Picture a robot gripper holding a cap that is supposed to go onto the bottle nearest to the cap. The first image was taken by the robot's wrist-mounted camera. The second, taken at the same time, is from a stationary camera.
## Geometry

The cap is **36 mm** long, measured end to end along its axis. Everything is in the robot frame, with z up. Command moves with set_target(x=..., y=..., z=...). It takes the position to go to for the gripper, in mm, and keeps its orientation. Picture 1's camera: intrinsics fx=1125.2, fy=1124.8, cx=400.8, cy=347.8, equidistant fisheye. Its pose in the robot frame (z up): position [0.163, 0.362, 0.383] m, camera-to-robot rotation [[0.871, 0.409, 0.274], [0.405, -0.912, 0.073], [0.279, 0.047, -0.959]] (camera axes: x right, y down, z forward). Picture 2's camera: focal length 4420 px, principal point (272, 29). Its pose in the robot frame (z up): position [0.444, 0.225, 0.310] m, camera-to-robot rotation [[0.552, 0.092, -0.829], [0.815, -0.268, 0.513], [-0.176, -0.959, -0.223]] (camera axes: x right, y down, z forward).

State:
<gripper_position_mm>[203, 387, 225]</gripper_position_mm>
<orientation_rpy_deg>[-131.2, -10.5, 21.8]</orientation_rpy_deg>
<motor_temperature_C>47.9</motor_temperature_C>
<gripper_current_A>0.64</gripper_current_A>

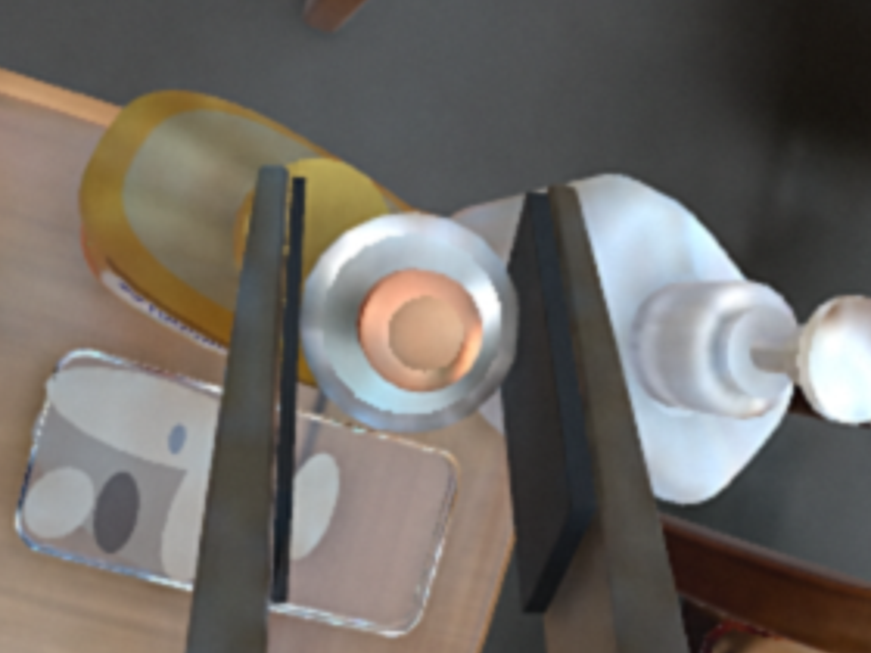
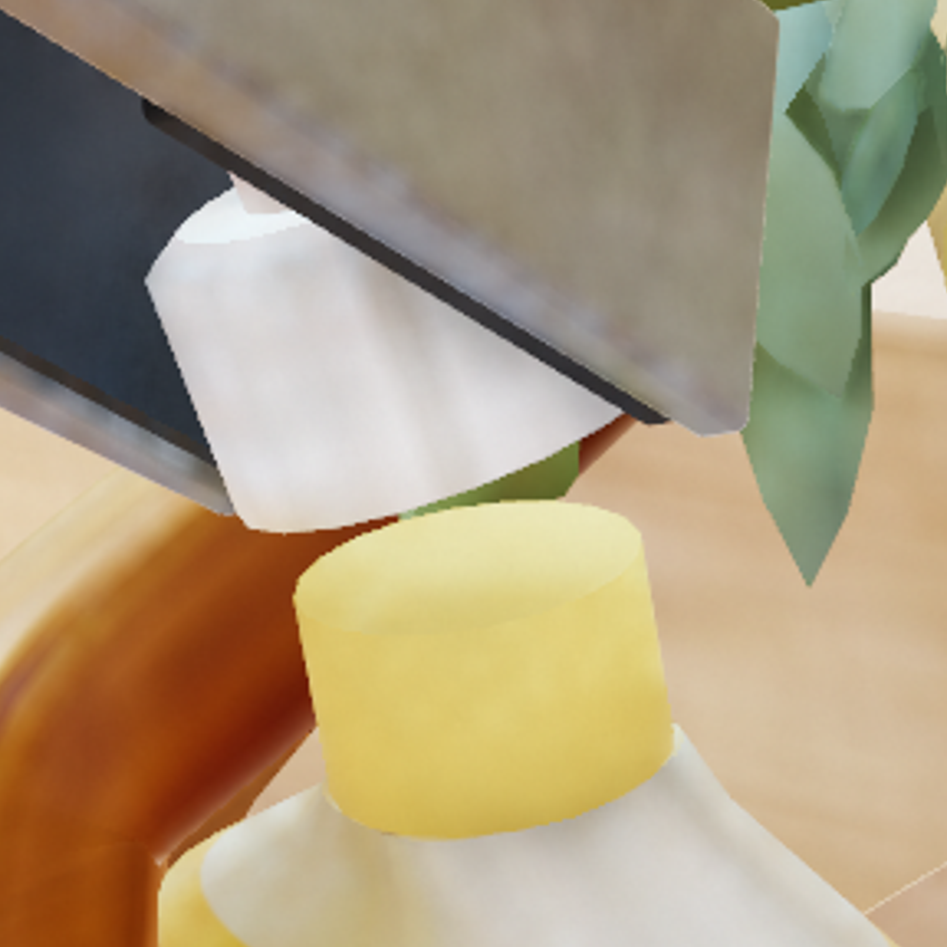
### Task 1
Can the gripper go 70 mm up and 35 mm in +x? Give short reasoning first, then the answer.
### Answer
Now at [203, 387, 225]
Move by [35, 0, 70]
x: 203 + 35 = 238
y: 387 + 0 = 387
z: 225 + 70 = 295
Answer: set_target(x=238, y=387, z=295)
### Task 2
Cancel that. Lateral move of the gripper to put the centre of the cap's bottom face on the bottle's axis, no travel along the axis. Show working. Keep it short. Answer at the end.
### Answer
Now at [203, 387, 225]
Move by [-14, 8, 0]
x: 203 - 14 = 189
y: 387 + 8 = 395
z: 225 + 0 = 225
Answer: set_target(x=189, y=395, z=225)
